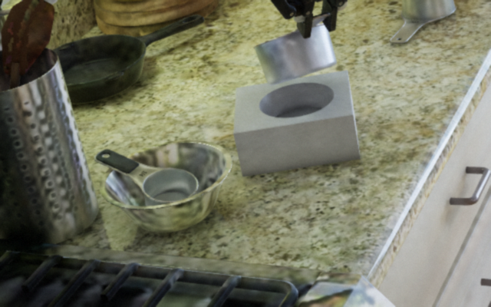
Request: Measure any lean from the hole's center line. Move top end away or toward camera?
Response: toward

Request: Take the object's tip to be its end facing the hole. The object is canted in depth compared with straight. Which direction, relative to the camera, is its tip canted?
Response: Toward the camera

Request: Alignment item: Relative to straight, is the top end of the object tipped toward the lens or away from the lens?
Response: The top end is tipped 26° away from the lens.

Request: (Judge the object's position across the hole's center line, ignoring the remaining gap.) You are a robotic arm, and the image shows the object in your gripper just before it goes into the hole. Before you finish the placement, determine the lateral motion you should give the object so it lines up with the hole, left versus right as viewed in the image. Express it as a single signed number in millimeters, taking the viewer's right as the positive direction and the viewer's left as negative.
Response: -12 mm

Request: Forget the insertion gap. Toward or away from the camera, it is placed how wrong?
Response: Too far away from the camera

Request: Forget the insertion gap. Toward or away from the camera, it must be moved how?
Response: Toward the camera

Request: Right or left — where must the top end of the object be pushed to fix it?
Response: It must be pushed to the right.

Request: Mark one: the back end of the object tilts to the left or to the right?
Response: left

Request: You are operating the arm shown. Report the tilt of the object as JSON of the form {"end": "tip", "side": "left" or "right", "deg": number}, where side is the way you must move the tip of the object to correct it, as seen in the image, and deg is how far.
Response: {"end": "tip", "side": "left", "deg": 7}
